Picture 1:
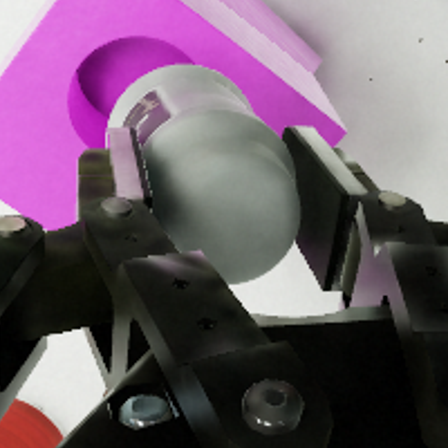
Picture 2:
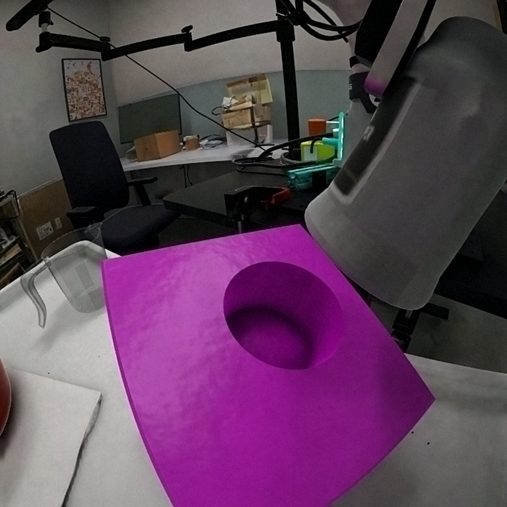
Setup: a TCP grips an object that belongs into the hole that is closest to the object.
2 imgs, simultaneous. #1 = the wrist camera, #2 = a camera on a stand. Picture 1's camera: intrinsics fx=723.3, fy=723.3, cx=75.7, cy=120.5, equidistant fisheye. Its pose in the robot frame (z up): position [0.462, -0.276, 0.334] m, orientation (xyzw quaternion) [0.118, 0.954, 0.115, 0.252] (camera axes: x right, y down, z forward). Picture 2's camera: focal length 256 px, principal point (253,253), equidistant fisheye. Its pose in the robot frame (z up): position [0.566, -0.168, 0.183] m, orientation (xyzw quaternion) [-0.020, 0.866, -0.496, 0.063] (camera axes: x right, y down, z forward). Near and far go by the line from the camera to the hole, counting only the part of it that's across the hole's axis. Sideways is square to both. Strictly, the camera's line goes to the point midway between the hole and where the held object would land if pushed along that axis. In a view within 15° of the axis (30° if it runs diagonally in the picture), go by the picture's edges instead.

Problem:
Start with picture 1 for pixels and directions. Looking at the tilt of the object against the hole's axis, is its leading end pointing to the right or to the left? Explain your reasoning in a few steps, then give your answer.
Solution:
Leading end at (181,139)
50 mm back along its center line: (216,193)
If it were straight, that would be at (191,232)
The difference has a component of 25.3 px to the right
At about 4.42 px/mm, that's 25.3 / 4.42 = 5.7 mm
Its back end leans asin(5.7 / 50) = 7° that way, so its leading end points to the left
Final answer: left

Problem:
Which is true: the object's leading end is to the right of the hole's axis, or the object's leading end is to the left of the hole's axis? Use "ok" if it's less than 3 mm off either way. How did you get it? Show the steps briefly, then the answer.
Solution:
Leading end at (181,139), hole at (137,103)
Gap along the axis ≈ 34.7 mm
Pushed straight in, it lands at (176,94)
Its miss has a component of 39.2 px to the right
Scale that way ≈ 2.99 px/mm
Offset = 39.2 / 2.99 = 13.1 mm
Final answer: right

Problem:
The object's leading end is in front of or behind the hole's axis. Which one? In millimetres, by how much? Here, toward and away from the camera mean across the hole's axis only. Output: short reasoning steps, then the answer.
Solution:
Picture 1: leading end at (181,139), hole at (137,103)
Picture 2: leading end at (368,252), hole at (287,308)
Let g be the gap along the axis, d the offset away from picture 1's camera, and s the offset to the right in picture 1
s ≈ 13.1 mm
In picture 1 it looks 10.0 mm out along the axis: 0.38 g + 0.92 d - 0.07 s = 10.0
In picture 2 it looks 25.2 mm out along the axis: 0.62 g - 0.77 d + 0.11 s = 25.2
Solving: g = 35.1 mm, d = -2.6 mm
Final answer: in front, 2.6 mm

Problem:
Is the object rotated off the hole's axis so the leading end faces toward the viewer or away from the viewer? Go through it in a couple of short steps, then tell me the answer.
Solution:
Leading end at (181,139)
50 mm back along its center line: (216,193)
If it were straight, that would be at (191,232)
The difference has a component of 34.9 px toward the viewer
At about 3.8 px/mm, that's 34.9 / 3.8 = 9.2 mm
Its back end leans asin(9.2 / 50) = 11° that way, so its leading end points away from the viewer
Final answer: away
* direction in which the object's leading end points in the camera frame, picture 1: [-0.01, -0.22, 0.98]
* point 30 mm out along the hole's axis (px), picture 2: (320,251)
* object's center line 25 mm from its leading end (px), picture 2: (418,180)
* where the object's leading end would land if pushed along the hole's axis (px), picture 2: (320,317)
